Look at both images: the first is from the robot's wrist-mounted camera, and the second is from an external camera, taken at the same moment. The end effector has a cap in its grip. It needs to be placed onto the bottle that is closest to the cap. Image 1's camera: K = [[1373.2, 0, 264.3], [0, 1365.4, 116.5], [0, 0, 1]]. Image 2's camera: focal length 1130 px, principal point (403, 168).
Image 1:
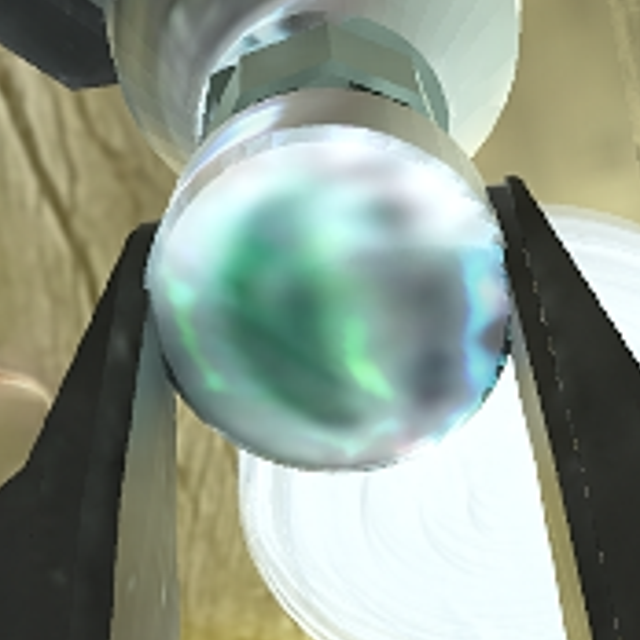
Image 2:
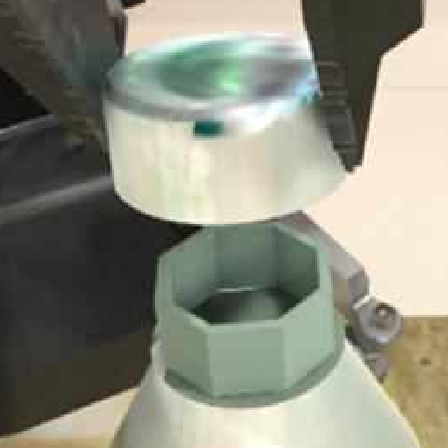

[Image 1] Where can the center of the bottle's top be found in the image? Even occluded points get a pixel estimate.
(328, 176)
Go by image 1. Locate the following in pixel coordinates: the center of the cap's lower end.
(331, 248)
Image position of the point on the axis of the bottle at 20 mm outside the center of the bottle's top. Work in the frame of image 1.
(340, 274)
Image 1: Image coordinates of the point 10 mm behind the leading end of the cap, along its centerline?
(331, 290)
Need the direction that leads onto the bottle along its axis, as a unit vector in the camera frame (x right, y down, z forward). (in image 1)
[-0.01, -0.39, 0.92]
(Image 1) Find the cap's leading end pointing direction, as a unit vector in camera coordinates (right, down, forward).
[0.05, -0.26, 0.96]
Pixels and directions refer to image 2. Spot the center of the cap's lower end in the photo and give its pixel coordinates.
(233, 172)
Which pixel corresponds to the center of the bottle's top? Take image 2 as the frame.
(243, 272)
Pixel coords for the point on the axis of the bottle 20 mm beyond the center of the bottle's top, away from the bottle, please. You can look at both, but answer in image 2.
(233, 149)
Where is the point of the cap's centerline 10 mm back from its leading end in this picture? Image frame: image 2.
(227, 101)
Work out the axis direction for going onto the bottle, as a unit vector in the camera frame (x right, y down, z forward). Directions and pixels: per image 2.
[-0.01, 0.83, 0.55]
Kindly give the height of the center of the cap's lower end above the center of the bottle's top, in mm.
16.0
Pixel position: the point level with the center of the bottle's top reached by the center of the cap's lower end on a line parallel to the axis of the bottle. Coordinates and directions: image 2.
(241, 269)
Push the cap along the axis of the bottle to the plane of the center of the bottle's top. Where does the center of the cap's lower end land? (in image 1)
(323, 172)
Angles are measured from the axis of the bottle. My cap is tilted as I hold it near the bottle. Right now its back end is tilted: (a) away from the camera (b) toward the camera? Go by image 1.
b
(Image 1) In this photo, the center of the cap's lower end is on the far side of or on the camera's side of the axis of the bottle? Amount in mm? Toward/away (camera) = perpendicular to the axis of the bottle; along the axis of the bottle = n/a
0.5 mm to the camera's side
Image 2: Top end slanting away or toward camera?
away
